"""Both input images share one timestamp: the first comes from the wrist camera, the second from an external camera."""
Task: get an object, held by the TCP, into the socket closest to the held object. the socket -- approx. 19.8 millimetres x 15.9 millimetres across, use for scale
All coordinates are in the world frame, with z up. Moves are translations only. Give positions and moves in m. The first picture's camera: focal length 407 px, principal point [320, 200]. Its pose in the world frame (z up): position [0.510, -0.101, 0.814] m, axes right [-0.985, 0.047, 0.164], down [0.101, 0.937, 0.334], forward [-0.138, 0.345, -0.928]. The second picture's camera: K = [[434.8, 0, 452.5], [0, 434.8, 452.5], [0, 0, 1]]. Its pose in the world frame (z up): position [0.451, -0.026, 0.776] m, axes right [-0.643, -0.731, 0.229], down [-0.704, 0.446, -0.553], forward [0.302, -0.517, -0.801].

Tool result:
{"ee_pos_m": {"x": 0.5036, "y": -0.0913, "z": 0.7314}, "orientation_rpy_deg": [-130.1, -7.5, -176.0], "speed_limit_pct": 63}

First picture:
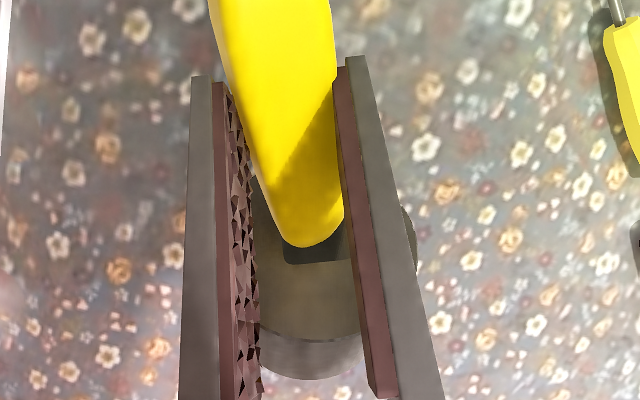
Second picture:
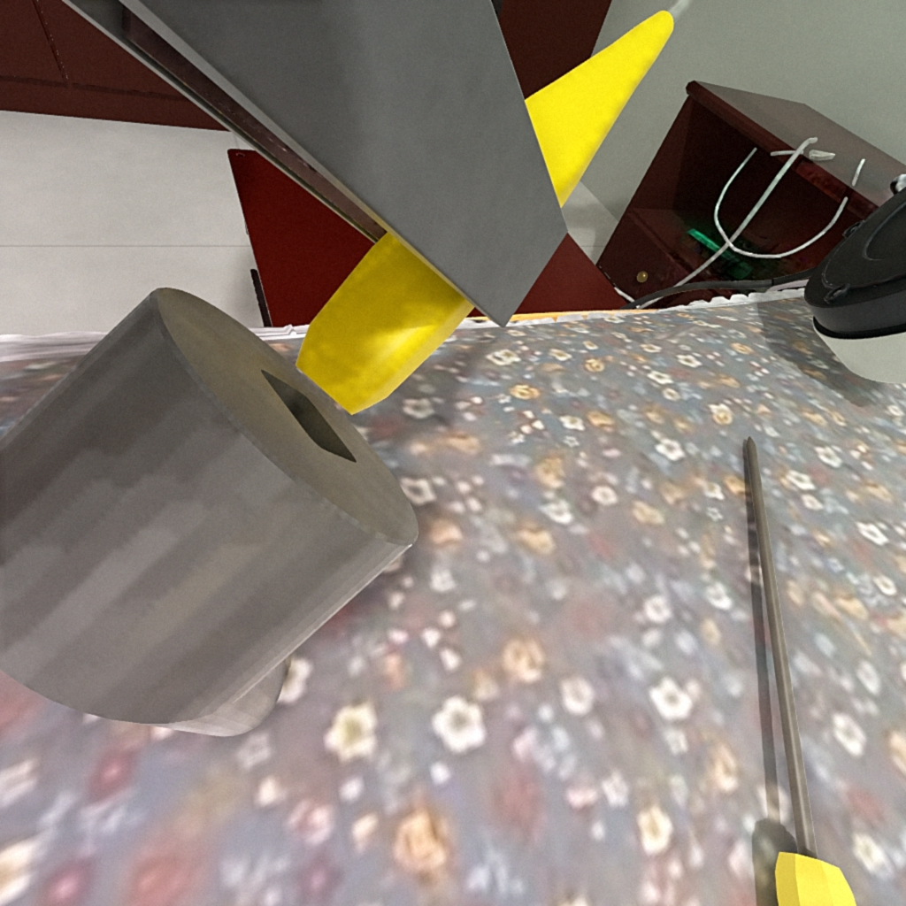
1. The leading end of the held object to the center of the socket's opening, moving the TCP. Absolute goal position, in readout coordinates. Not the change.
{"x": 0.5016, "y": -0.0873, "z": 0.7282}
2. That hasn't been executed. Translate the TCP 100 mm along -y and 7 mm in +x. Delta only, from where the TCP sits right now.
{"x": 0.0070, "y": -0.1000, "z": 0.0000}
